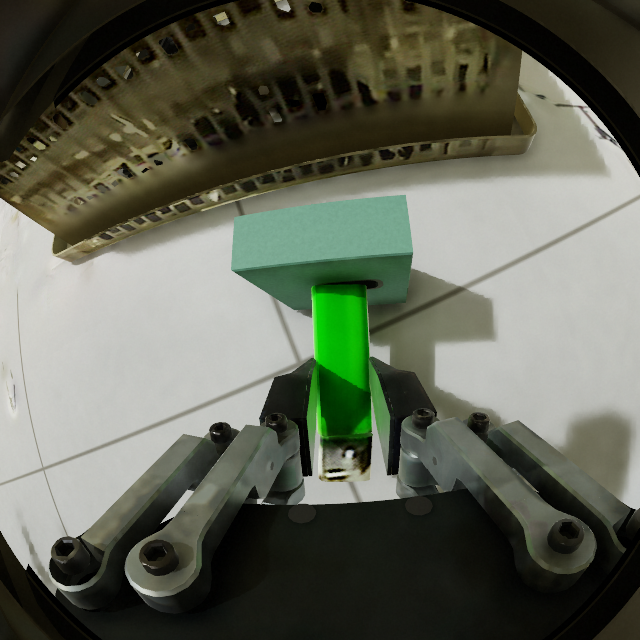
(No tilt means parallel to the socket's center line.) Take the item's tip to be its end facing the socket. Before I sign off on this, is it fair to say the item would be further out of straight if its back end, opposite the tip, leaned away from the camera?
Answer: Yes
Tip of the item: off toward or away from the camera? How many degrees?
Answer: Toward, 6°
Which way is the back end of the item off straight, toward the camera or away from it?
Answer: Away from the camera, by 6°.
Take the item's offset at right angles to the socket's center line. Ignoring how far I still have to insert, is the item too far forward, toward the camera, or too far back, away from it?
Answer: It's too far forward.
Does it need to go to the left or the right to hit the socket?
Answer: right
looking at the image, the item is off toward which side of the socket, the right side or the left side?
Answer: the left side
